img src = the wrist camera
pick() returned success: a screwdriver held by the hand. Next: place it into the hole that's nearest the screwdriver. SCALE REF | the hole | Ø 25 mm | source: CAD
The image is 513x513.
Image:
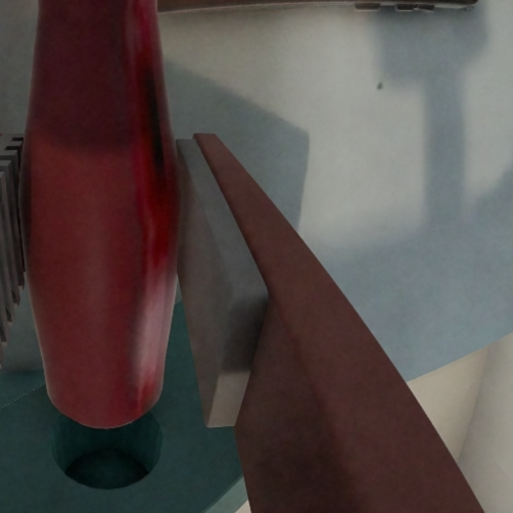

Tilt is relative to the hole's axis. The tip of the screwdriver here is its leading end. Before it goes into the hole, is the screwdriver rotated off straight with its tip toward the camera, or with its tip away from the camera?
It's rotated with its tip toward the camera.
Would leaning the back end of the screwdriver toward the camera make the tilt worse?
No
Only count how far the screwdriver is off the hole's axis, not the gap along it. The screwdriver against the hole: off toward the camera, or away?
away
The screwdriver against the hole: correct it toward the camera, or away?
toward the camera
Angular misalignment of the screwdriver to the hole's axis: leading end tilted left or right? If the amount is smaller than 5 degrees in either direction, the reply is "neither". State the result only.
neither
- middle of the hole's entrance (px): [106, 439]
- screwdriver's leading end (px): [104, 396]
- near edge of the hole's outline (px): [106, 489]
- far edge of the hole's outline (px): [106, 395]
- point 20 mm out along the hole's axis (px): [106, 388]
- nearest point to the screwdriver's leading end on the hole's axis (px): [106, 404]
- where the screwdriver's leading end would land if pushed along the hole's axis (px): [104, 432]
